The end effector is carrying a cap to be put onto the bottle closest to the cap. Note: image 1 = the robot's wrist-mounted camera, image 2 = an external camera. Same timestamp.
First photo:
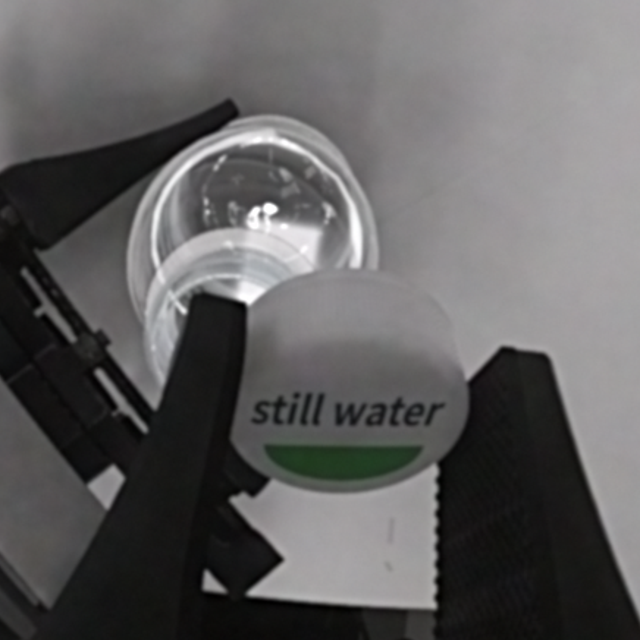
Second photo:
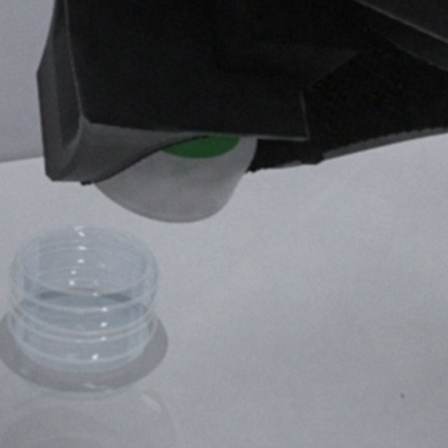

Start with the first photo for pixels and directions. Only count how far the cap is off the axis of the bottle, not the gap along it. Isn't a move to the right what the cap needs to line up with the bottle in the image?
No
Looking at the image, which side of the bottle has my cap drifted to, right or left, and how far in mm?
Right, 16.3 mm
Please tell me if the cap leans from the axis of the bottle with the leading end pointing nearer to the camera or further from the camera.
Nearer
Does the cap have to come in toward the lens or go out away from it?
out
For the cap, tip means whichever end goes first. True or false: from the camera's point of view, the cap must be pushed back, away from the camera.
True
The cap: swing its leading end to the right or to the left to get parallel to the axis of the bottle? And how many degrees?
2° right
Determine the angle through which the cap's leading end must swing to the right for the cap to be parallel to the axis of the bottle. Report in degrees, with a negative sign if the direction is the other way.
+2
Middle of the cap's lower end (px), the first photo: (342, 358)
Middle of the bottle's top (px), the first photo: (228, 349)
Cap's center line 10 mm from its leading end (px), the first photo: (346, 410)
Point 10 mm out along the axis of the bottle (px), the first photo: (223, 369)
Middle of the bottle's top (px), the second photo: (85, 255)
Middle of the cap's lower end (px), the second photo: (156, 157)
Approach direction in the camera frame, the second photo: [-0.10, 0.88, 0.46]
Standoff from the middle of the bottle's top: 14.8 mm
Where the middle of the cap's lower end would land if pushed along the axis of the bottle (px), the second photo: (150, 227)
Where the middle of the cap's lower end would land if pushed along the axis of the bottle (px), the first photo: (337, 329)
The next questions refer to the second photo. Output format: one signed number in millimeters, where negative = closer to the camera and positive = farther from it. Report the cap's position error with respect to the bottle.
12.2
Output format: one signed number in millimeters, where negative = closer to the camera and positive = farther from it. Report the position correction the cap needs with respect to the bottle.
-12.2
